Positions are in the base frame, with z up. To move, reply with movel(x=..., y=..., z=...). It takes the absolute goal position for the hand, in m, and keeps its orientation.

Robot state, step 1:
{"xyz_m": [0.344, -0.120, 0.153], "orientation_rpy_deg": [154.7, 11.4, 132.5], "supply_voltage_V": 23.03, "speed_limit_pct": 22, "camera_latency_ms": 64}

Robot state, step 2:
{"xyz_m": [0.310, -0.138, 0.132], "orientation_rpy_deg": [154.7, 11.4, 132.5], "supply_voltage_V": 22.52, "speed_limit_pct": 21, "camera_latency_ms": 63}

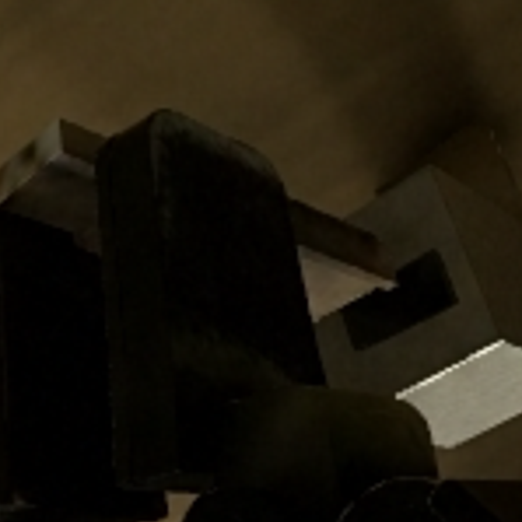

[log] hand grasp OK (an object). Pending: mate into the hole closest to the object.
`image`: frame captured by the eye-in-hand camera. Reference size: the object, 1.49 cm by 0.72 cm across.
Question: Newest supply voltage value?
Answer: 22.52 V
